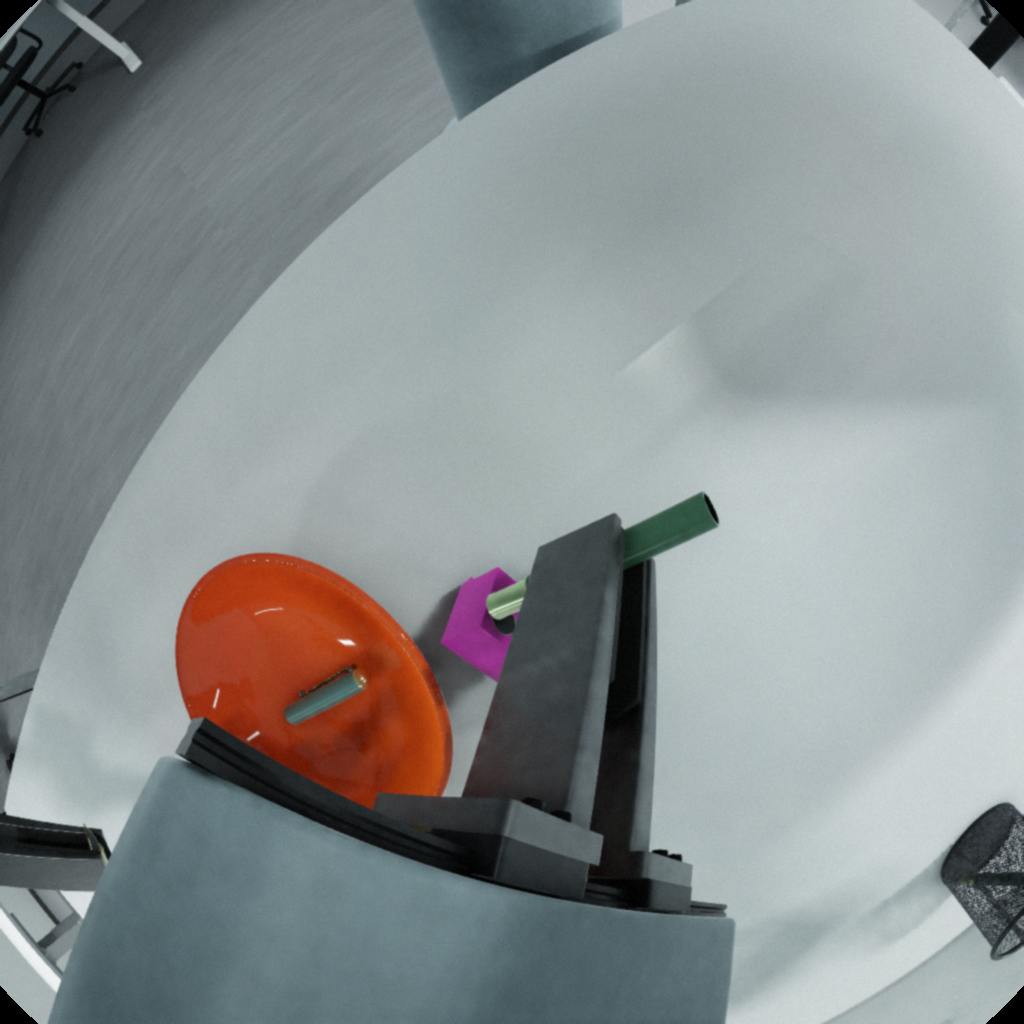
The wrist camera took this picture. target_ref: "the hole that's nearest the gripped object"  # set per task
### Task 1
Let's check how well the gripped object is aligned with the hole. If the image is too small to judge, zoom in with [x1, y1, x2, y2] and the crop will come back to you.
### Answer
[430, 560, 540, 670]
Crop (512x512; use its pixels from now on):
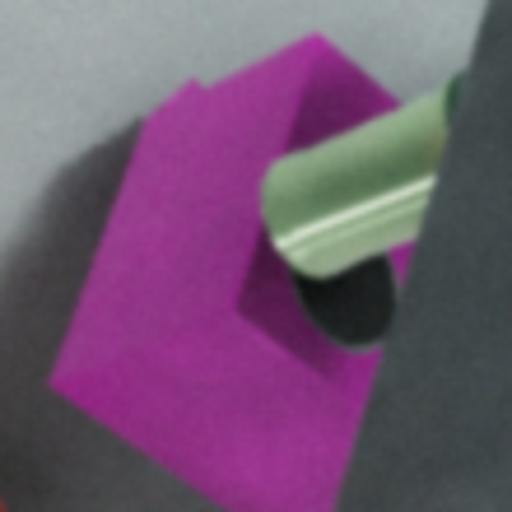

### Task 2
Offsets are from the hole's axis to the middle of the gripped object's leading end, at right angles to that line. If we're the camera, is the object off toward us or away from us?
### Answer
toward us

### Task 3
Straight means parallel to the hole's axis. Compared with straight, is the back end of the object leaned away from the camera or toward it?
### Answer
Away from the camera

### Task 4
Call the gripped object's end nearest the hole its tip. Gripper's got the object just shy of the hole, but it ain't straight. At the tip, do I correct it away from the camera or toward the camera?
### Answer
Away

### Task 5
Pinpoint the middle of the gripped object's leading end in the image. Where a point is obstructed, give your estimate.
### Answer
[300, 219]

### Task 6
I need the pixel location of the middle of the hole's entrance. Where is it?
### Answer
[345, 278]

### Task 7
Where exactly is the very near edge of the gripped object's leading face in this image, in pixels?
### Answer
[263, 233]

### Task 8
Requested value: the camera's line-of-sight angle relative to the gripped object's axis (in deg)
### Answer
52°

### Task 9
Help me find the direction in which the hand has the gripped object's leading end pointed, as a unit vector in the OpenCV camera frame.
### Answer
[-0.75, 0.42, 0.51]

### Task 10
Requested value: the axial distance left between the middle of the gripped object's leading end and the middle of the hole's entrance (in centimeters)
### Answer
0.54 cm

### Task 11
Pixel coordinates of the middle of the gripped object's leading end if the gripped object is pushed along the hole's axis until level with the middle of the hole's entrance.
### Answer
[253, 239]

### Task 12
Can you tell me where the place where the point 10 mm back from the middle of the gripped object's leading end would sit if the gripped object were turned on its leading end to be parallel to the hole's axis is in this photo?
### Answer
[391, 179]
